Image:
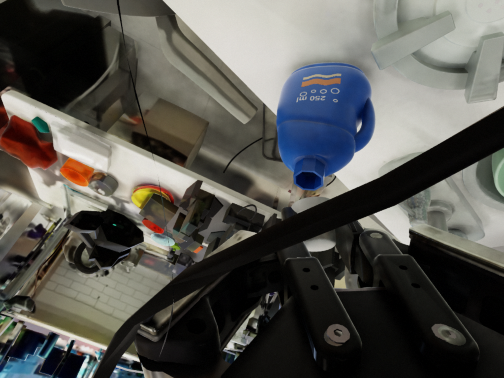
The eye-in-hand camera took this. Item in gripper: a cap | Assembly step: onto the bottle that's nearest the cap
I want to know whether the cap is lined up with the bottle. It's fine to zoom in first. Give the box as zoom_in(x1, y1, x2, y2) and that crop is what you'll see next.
zoom_in(270, 130, 400, 260)
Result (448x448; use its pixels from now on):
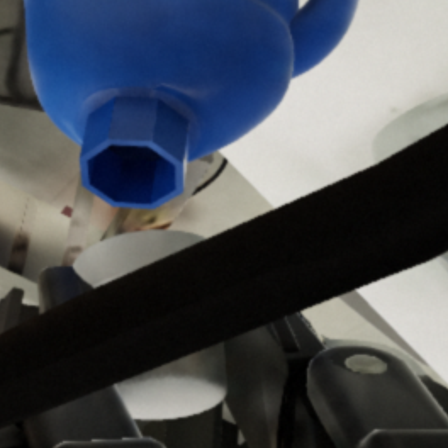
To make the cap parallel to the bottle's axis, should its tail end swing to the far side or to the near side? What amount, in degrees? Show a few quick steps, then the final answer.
If it were straight, the cap would be seen about 54° from end-on
It's seen about 63° from end-on
Its tail end leans 63 - 54 = 9° to the far side, so its leading end points to the near side
Answer: 9° to the near side
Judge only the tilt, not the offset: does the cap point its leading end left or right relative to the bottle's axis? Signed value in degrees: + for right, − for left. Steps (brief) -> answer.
Leading end at (147, 264)
20 mm back along its center line: (162, 379)
If it were straight, that would be at (133, 368)
The difference has a component of 31.2 px right
At about 6.67 px/mm, that's 31.2 / 6.67 = 4.7 mm
Its tail end leans asin(4.7 / 20) = 14° that way, so its leading end points left
Answer: -14
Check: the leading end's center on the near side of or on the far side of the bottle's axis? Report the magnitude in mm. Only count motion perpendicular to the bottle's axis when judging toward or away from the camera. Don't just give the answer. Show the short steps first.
Leading end at (147, 264), bottle at (131, 175)
Gap along the axis ≈ 22.9 mm
Pushed straight on, it lands at (161, 162)
Its miss has a component of 16.8 px to the near side
Scale that way ≈ 3.68 px/mm
Offset = 16.8 / 3.68 = 4.6 mm
Answer: 4.6 mm to the near side
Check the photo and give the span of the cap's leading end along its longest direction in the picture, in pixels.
154
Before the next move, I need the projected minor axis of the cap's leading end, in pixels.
69
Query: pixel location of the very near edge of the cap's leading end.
(157, 226)
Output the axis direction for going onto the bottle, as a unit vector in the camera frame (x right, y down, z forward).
[0.24, -0.76, 0.60]
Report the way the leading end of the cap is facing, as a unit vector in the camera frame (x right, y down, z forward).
[-0.01, -0.86, 0.52]
